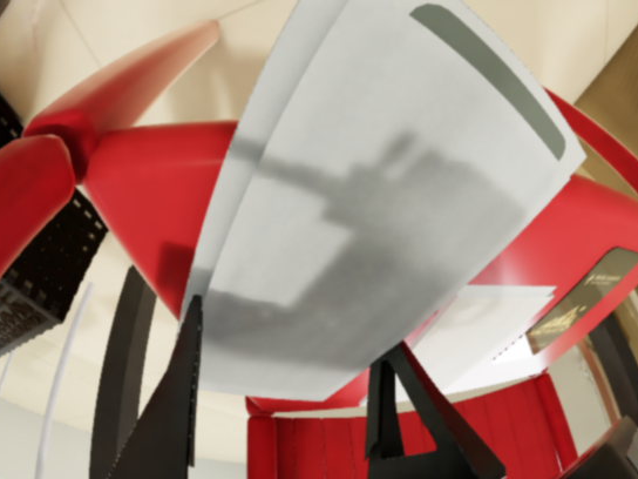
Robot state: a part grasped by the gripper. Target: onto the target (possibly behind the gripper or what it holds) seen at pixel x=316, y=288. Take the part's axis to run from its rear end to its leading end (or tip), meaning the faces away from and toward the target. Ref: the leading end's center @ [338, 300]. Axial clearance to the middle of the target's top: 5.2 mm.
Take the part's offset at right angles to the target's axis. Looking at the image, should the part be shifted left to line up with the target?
Yes
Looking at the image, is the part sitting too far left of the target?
No
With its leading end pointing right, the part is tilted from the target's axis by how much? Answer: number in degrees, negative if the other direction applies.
-2
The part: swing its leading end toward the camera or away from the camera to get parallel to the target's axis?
Toward
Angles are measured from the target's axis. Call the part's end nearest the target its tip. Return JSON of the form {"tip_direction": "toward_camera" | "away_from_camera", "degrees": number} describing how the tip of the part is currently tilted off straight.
{"tip_direction": "away_from_camera", "degrees": 3}
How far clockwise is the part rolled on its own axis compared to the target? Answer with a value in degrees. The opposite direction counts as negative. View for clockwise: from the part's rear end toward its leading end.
1
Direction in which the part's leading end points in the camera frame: [-0.15, -0.75, 0.65]
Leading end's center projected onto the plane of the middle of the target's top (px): [336, 287]
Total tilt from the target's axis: 3 deg
